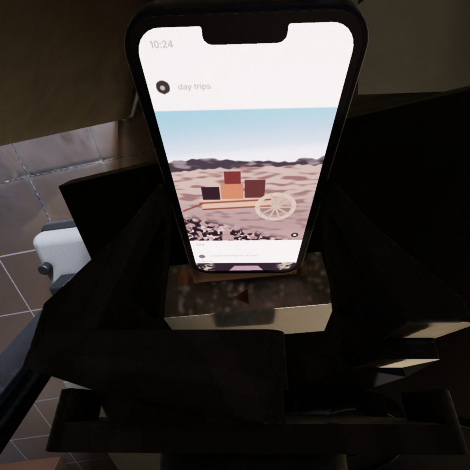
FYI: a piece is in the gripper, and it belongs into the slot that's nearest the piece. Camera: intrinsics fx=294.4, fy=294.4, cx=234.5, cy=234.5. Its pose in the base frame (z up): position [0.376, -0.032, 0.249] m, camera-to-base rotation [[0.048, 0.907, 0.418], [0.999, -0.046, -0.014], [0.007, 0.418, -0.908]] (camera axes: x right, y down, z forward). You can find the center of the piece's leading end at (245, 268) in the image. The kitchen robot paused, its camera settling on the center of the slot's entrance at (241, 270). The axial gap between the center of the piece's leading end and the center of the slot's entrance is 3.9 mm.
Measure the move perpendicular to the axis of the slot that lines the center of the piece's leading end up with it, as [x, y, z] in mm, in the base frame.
[0.1, -3.4, -0.3]

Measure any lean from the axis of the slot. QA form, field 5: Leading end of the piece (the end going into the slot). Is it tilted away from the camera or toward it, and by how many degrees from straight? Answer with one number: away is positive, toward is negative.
2°

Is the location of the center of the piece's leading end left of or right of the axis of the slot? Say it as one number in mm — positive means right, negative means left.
3

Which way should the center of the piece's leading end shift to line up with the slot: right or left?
Left

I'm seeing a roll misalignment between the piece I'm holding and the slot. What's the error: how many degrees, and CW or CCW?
4° CW

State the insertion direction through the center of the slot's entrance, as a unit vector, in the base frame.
[0.89, 0.06, -0.46]

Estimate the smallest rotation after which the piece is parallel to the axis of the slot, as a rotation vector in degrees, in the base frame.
[2, -2, 3]

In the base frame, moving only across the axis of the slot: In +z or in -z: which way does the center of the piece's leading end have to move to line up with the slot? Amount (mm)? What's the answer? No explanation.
0 mm
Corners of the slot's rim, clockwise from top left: (188, 268), (294, 258), (297, 273), (187, 283)
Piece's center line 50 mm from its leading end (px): (245, 226)
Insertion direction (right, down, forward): [0.10, 0.61, 0.79]
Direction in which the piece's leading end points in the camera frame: [0.03, 0.59, 0.81]
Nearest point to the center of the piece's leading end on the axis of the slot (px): (241, 268)
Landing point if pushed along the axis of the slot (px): (246, 270)
